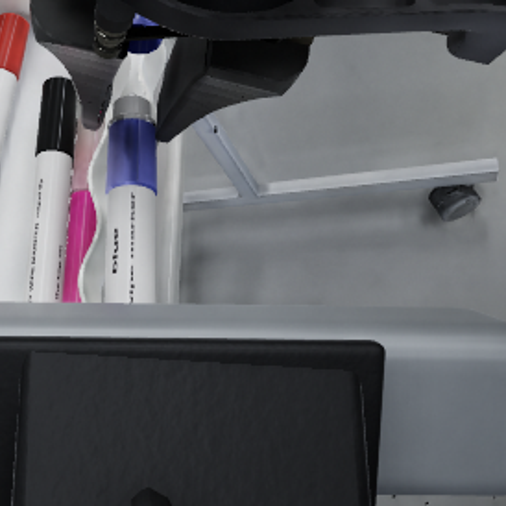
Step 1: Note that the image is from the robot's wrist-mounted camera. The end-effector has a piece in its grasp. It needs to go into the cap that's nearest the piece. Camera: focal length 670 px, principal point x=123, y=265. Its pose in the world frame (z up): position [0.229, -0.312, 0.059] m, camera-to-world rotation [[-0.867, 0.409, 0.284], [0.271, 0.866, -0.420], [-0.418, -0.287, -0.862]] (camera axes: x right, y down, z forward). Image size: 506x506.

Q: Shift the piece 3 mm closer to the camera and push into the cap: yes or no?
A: No. Swing the piece's rear end 5 deg left and 7 deg closer to the camera, pivoting on its leading end. Then make that move, and push it straight in.
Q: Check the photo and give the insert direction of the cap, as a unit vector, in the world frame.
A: [-0.34, -0.93, -0.14]
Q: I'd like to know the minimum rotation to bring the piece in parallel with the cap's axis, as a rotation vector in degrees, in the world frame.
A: [8, -3, -1]
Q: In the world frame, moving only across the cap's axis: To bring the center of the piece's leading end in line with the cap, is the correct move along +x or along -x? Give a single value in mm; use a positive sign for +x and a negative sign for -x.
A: -1
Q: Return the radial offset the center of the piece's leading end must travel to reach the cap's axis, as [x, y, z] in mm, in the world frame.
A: [-1.5, 0.1, 2.8]
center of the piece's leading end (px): x=132, y=93
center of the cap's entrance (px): x=138, y=39
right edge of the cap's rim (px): x=158, y=42
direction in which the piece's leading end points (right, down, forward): [0.02, -0.95, 0.30]
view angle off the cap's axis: 47 deg
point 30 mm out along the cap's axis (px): x=130, y=106
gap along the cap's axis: 22 mm
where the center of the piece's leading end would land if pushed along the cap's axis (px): x=137, y=45
